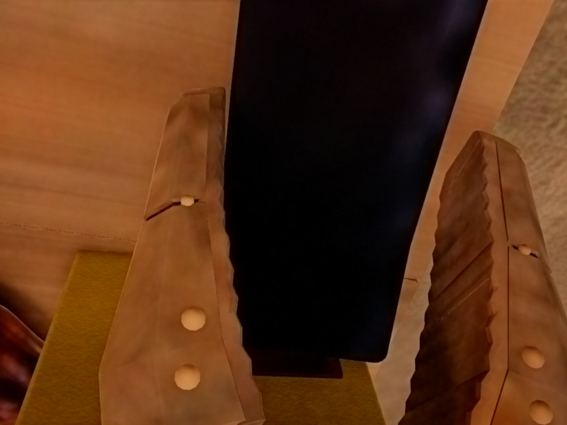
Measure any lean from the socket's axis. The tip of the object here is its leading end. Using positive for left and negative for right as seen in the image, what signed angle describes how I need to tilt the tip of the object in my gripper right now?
2°

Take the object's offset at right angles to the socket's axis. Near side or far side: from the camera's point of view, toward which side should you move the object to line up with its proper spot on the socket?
Far side

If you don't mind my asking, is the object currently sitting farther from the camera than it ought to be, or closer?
closer

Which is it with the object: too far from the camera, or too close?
Too close to the camera, 2.8 mm.

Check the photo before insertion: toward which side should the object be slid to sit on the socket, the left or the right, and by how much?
The left, 18.3 mm

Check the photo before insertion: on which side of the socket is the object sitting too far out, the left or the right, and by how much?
The right, 18.3 mm

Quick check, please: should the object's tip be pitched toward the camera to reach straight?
No

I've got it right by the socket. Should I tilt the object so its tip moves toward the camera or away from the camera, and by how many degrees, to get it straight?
Tip away from the camera, 7°

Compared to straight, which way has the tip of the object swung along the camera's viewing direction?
Toward the camera

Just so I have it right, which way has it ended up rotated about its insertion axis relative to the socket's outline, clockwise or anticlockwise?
Clockwise

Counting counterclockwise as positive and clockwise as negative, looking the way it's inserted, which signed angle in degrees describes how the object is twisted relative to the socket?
-8°
